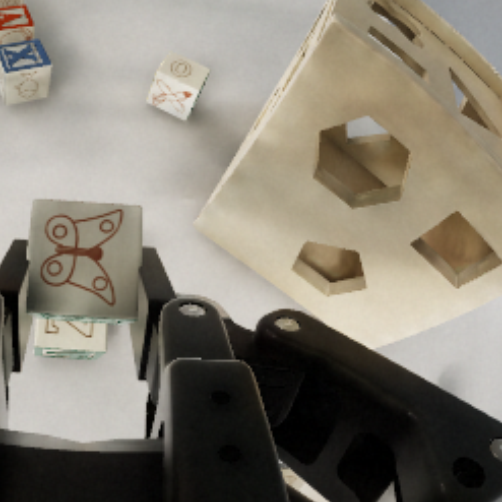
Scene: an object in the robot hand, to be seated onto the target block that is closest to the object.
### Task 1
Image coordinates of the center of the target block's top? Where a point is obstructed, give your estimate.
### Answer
(73, 313)

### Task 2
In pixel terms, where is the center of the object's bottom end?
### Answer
(83, 276)

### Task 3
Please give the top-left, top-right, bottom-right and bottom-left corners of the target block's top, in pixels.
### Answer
(40, 275), (109, 281), (107, 352), (33, 347)

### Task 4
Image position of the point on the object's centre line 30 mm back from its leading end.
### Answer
(85, 256)

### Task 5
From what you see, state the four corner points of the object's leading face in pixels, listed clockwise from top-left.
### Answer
(42, 228), (130, 233), (127, 324), (34, 319)

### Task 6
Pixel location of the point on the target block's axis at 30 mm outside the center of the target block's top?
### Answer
(80, 293)

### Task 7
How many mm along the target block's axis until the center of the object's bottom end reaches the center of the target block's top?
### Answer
Hard to tell when looking along the axis: about 32 to 50 mm. A look from the side would help.

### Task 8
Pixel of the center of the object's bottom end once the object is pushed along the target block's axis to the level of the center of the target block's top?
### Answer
(73, 304)

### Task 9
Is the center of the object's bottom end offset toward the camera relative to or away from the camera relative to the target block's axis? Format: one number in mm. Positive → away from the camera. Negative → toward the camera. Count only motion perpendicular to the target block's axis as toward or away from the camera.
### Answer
4

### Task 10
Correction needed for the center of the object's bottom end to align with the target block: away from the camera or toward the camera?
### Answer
Toward

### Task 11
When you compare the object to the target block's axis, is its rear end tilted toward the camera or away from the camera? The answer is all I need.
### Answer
Toward

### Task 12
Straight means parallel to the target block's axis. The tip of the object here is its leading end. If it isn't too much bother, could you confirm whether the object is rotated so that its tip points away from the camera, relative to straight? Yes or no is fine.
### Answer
Yes

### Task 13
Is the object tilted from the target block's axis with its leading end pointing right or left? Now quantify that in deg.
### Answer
Right, 2.3 deg

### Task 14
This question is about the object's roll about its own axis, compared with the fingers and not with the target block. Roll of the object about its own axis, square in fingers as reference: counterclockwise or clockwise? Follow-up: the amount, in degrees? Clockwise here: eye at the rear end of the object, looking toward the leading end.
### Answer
Clockwise, 0.7 deg
